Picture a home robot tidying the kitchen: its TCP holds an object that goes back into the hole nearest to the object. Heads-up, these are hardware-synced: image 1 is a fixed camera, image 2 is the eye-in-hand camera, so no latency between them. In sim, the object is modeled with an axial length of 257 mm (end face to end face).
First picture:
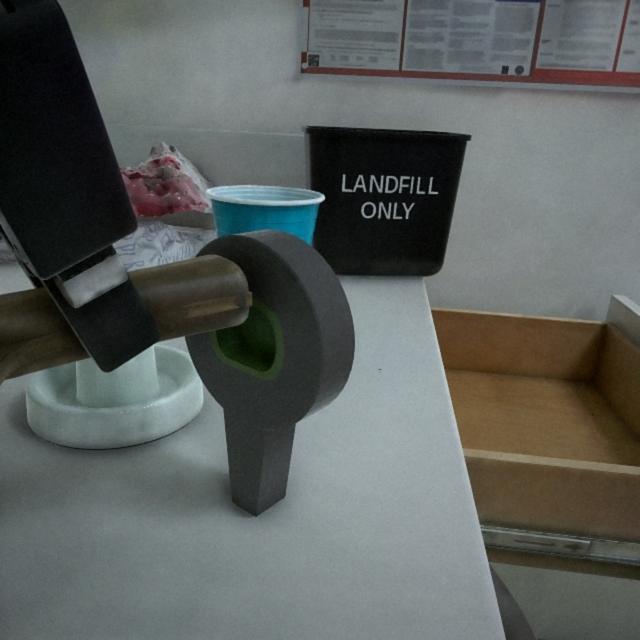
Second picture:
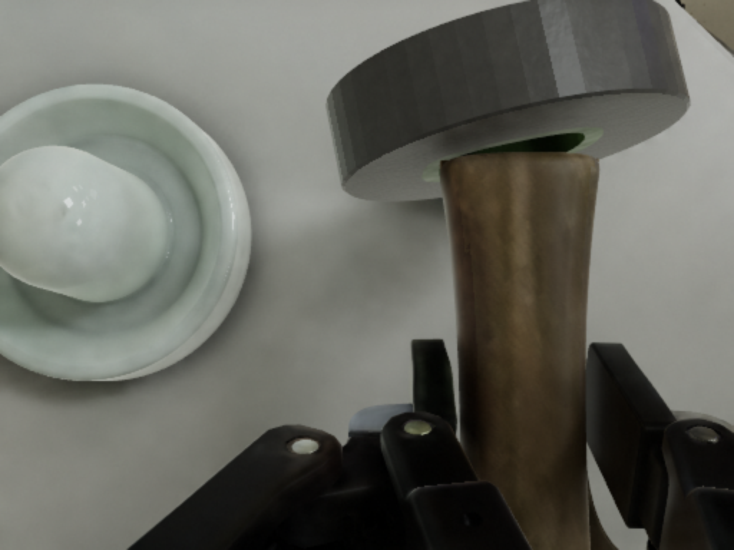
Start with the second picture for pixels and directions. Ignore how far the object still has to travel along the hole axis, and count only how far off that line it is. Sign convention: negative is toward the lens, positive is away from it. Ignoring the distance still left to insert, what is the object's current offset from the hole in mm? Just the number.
-21.3

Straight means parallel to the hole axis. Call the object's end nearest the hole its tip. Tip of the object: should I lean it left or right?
Left.

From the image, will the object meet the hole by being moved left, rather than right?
Yes

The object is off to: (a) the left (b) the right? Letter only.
b
